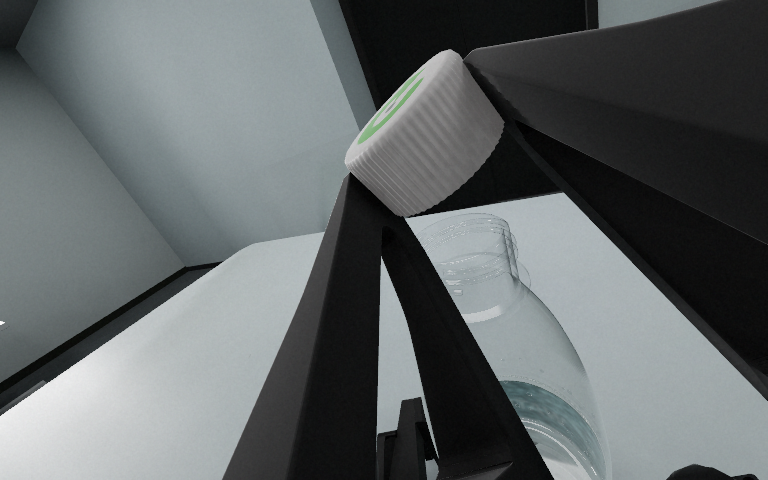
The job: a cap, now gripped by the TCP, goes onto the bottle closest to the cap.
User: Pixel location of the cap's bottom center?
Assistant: [440, 164]

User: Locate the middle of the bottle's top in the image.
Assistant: [455, 235]

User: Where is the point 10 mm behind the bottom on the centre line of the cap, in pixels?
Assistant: [412, 132]

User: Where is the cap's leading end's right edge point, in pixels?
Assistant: [501, 114]

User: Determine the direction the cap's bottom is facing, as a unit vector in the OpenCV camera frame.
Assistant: [0.70, 0.59, 0.40]

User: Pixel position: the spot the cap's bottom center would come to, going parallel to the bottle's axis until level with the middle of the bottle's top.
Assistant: [461, 239]

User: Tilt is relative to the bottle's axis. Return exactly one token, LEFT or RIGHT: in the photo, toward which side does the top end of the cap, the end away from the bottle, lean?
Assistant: LEFT

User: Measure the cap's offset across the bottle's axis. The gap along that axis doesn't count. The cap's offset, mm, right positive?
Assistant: 1.3 mm

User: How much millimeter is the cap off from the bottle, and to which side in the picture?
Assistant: 1.3 mm to the right

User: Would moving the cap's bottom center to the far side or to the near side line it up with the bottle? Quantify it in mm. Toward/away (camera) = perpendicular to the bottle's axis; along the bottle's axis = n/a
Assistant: 2.8 mm to the far side

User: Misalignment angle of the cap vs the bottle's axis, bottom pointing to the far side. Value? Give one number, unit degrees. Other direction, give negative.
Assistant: 10

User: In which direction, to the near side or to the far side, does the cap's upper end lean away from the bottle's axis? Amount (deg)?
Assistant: 10° to the near side
